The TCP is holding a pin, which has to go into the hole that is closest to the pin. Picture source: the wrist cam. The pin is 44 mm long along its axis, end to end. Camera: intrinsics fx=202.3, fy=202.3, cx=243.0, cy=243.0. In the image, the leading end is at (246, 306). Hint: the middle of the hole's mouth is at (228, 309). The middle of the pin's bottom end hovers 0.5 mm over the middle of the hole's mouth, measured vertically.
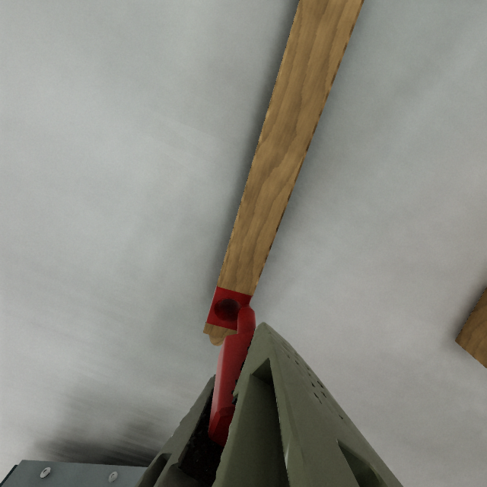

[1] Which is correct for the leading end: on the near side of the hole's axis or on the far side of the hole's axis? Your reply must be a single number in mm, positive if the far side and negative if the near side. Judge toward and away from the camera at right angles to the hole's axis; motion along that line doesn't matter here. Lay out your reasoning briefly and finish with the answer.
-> Leading end at (246, 306), hole at (228, 309)
Gap along the axis ≈ 0.5 mm
Pushed straight in, it lands at (246, 306)
Its miss has a component of 5.4 px to the near side
Scale that way ≈ 1.9 px/mm
Offset = 5.4 / 1.9 = 2.8 mm
Answer: -2.8
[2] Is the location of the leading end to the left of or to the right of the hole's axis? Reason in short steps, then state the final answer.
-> Leading end at (246, 306), hole at (228, 309)
Gap along the axis ≈ 0.5 mm
Pushed straight in, it lands at (246, 306)
Its miss has a component of 17.4 px right
Scale that way ≈ 2.32 px/mm
Offset = 17.4 / 2.32 = 7.5 mm
Answer: right
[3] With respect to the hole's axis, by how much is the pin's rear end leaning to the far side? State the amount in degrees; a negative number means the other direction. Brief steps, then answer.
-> If it were straight, the pin would be seen about 38° from end-on
It's seen about 38° from end-on
Its rear end leans 38 - 38 = 0°
Answer: 0
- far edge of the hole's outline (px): (227, 320)
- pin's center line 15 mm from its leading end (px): (246, 334)
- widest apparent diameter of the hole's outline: 27 px
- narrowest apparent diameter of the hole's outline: 21 px
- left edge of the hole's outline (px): (215, 308)
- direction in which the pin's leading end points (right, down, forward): [0.00, -0.35, 0.94]
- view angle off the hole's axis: 39°
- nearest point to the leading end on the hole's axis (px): (228, 310)
